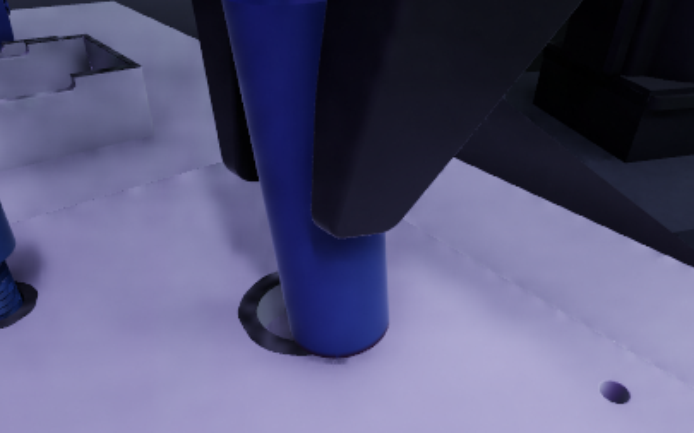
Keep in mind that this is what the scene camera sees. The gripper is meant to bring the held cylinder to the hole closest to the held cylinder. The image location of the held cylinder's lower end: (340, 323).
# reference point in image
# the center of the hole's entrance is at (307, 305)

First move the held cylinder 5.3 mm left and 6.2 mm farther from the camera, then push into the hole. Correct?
No. Swing the held cylinder's back end 6° right, pivoting on its lower end. Then make that move, and push it straight in.
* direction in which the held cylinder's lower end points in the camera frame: [0.04, 0.79, 0.61]
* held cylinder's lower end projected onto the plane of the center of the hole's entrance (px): (340, 330)
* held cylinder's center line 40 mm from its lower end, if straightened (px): (346, 65)
